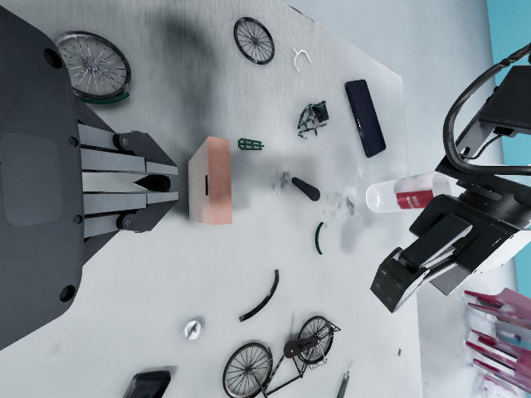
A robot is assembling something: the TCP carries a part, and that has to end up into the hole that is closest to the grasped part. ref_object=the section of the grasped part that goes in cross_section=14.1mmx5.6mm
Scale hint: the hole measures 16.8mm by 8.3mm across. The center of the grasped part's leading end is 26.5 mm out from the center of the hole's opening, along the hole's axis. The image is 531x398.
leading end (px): (171, 184)
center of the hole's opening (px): (206, 185)
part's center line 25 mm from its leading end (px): (134, 182)
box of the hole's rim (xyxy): [205, 174, 208, 195]
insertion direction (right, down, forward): [0.86, -0.01, 0.50]
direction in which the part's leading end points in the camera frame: [0.96, 0.01, 0.27]
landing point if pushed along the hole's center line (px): (205, 184)

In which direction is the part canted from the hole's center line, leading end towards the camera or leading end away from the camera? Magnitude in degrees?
towards, 14°

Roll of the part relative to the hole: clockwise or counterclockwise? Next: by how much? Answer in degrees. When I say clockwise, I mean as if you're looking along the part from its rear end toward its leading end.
counterclockwise, 8°

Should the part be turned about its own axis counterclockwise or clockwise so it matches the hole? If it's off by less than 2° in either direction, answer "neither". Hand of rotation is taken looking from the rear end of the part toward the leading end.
clockwise

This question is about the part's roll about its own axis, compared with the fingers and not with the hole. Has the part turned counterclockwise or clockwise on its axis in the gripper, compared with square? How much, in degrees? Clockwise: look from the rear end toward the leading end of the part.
counterclockwise, 15°

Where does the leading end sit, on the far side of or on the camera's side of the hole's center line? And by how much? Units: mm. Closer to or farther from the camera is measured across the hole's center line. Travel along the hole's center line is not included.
Can't tell exactly from this view: somewhere between 0.0 mm and 14.0 mm to the far side. I'd look again from closer, or from another side.
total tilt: 14°
